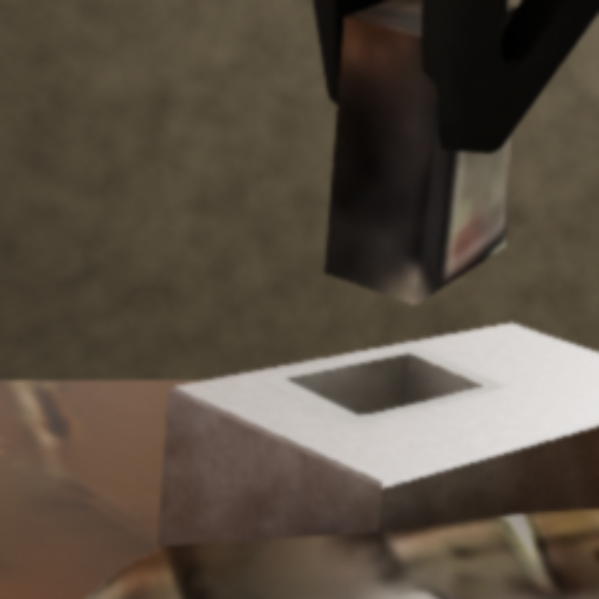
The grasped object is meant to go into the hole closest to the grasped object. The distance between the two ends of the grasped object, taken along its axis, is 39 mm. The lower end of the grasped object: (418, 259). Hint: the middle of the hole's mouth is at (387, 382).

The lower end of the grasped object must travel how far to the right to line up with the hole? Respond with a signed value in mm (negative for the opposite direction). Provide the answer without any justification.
-3.0
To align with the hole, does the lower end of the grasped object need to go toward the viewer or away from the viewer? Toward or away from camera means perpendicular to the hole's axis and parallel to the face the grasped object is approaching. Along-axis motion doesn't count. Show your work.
Leading end at (418, 259), hole at (387, 382)
Gap along the axis ≈ 28.9 mm
Pushed straight in, it lands at (399, 434)
Its miss has a component of 50.3 px toward the viewer
Scale that way ≈ 1.92 px/mm
Offset = 50.3 / 1.92 = 26.2 mm
So: Away
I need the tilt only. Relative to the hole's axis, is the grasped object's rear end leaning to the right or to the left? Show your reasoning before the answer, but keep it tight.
Leading end at (418, 259)
20 mm back along its center line: (420, 138)
If it were straight, that would be at (431, 133)
The difference has a component of 10.1 px to the left
At about 6.62 px/mm, that's 10.1 / 6.62 = 1.5 mm
Its rear end leans asin(1.5 / 20) = 4° that way, so its leading end points to the right
So: Left
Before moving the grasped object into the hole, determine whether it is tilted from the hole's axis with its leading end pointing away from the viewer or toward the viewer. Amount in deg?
Away, 11°
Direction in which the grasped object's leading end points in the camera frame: [-0.07, 0.92, 0.39]
